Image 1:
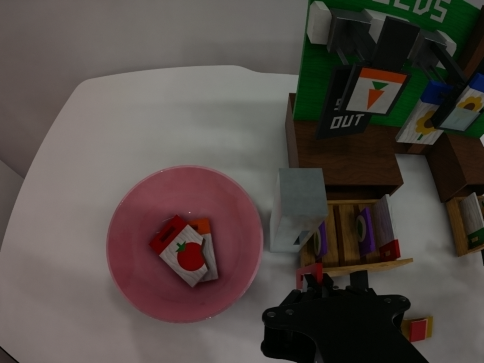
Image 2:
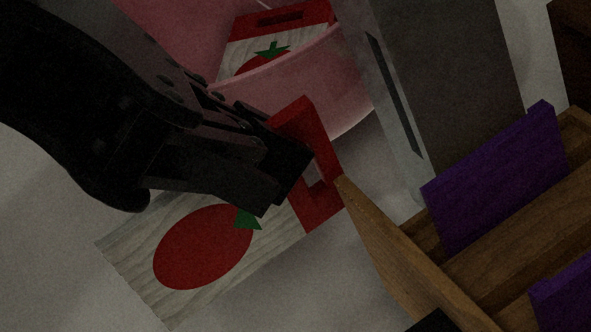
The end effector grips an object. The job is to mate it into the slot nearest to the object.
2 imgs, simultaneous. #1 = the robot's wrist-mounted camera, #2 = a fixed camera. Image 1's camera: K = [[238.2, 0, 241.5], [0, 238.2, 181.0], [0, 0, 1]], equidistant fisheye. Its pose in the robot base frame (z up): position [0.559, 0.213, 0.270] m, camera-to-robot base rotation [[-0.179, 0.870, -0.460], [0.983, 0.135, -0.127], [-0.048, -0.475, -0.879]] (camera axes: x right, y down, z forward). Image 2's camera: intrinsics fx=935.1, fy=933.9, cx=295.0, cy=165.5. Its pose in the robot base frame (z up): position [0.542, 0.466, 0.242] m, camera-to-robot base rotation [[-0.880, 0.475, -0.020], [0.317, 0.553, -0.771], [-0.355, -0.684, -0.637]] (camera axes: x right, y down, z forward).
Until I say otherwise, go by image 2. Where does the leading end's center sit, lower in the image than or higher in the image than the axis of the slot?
lower

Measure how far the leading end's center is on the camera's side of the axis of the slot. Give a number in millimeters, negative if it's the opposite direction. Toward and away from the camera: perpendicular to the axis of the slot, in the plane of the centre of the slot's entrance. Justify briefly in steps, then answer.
Image 2: leading end at (331, 149), slot at (395, 98)
Image 1: leading end at (307, 266), slot at (300, 238)
Let g be the gap along the axis, d the offset away from image 2's camera, and s the offset downward in image 2
s ≈ 2.0 mm
In image 2 it looks 23.9 mm out along the axis: 0.96 g + 0.27 d = 23.9
In image 1 it looks 4.9 mm across the axis (right is positive): -0.88 d + 0.48 s = 4.9
Solving: g = 26.2 mm, d = -4.5 mm
So: 4.5

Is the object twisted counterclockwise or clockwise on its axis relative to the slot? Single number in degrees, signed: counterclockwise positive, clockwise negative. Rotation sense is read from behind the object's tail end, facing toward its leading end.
-10

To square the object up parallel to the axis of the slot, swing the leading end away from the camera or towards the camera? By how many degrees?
away, 1°
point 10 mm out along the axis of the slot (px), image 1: (301, 249)
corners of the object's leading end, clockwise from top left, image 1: (295, 269), (316, 263), (322, 262), (300, 269)
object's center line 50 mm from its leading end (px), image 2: (191, 248)
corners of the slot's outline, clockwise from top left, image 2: (364, 30), (376, 39), (424, 160), (412, 150)
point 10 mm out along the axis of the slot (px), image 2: (369, 116)
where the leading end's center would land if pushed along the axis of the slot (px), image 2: (402, 101)
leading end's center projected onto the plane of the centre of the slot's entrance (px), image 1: (306, 237)
